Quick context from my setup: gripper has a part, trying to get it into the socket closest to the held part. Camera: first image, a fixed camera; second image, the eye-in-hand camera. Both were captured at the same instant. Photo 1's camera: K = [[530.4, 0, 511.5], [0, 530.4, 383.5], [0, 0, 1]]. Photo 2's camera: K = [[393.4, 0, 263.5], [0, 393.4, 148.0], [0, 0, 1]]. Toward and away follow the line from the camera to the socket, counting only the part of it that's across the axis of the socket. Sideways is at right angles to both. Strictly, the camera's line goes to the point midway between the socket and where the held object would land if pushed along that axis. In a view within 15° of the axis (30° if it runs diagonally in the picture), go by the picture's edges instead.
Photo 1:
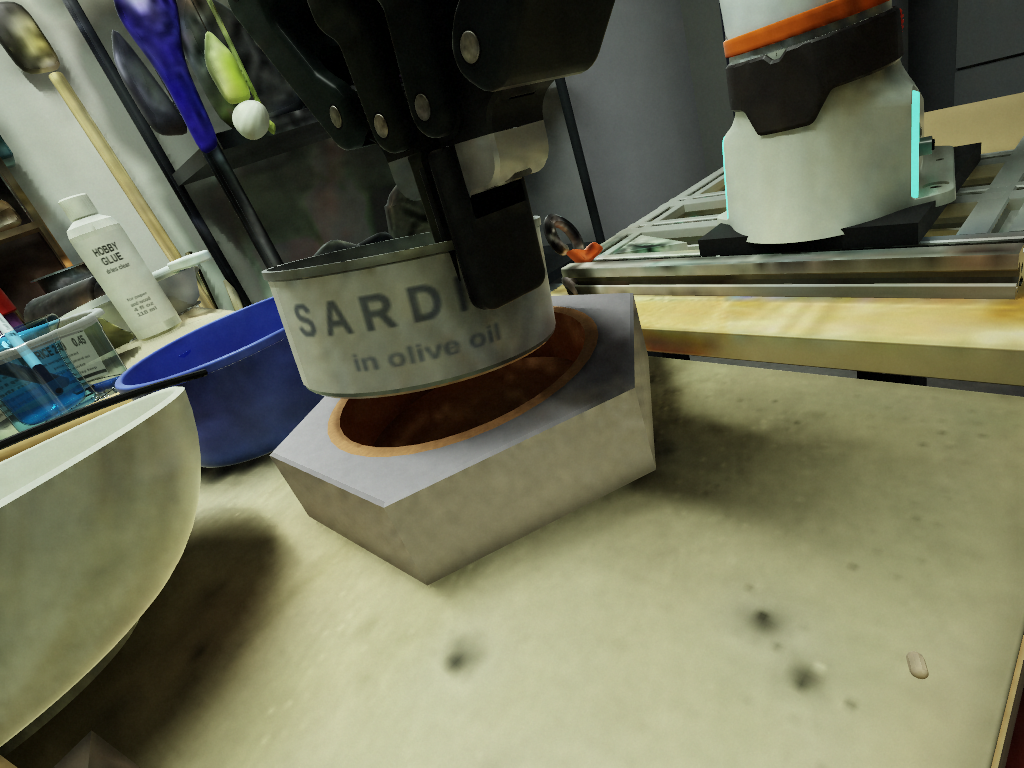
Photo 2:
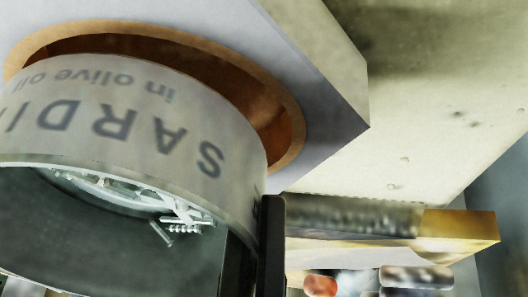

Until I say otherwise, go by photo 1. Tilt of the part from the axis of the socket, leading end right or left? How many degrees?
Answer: Left, 9°

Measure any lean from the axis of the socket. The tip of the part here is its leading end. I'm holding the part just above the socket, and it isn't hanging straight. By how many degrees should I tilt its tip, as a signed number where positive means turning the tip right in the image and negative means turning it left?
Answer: 9°
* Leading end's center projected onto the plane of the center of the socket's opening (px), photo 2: x=147, y=132
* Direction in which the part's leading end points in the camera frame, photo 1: [0.18, 0.93, 0.33]

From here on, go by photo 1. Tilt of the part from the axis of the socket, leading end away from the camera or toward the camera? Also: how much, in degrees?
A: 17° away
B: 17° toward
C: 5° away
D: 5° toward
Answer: D

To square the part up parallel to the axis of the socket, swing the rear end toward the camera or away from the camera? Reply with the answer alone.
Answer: Toward
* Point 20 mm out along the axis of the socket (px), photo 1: x=437, y=312

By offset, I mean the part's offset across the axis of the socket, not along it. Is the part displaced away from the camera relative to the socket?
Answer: Yes
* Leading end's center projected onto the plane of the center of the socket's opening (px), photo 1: x=441, y=370
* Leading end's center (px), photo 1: x=432, y=350
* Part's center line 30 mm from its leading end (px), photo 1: x=410, y=257
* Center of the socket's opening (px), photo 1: x=460, y=368
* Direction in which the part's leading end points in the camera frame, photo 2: [0.08, -0.78, 0.62]
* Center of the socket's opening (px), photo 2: x=164, y=127
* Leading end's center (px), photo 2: x=142, y=153
